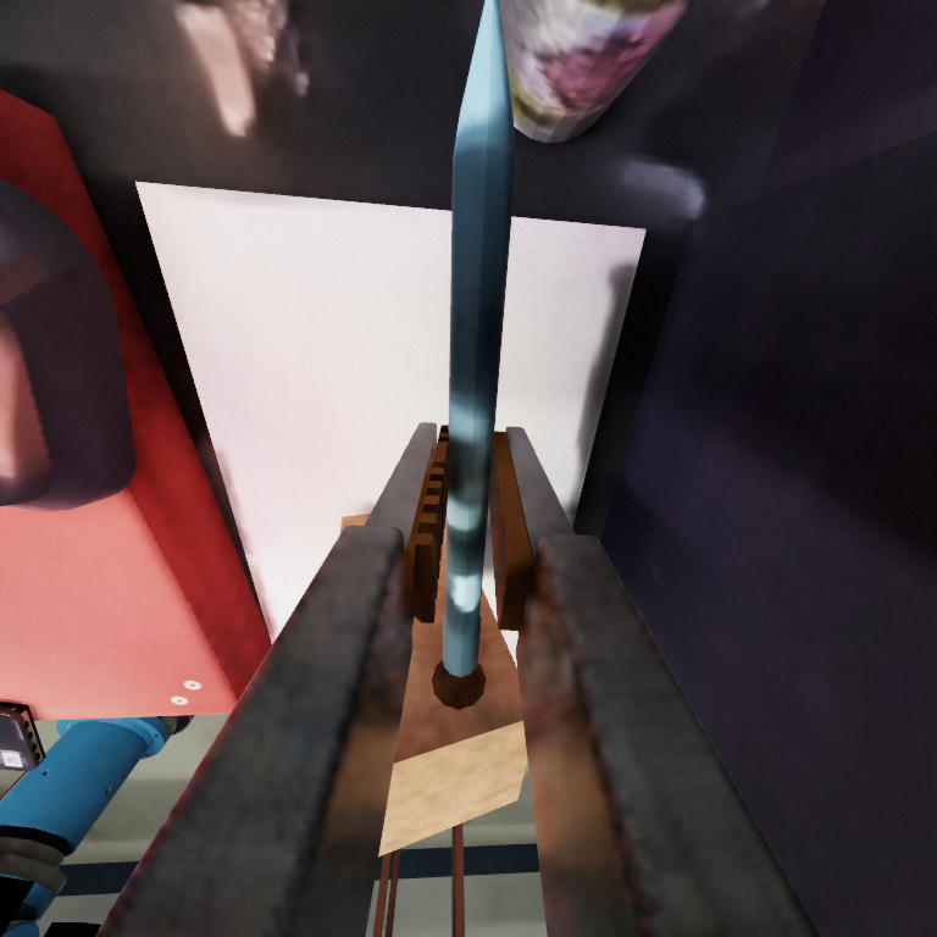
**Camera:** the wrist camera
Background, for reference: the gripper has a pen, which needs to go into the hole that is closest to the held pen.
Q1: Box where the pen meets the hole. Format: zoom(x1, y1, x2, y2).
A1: zoom(350, 570, 560, 780)
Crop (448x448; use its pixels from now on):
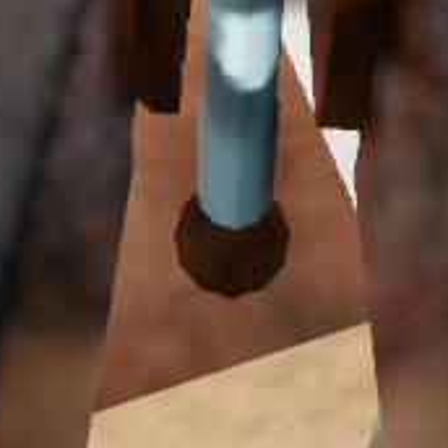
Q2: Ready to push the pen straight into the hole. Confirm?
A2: No. Shift the pen 4.3 mm toward the viewer. Then slide it straight in.
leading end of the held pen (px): (235, 196)
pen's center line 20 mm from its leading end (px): (239, 100)
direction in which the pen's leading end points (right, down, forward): [-0.04, 0.91, 0.42]
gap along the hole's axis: 1.9 mm
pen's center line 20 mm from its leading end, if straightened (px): (240, 101)
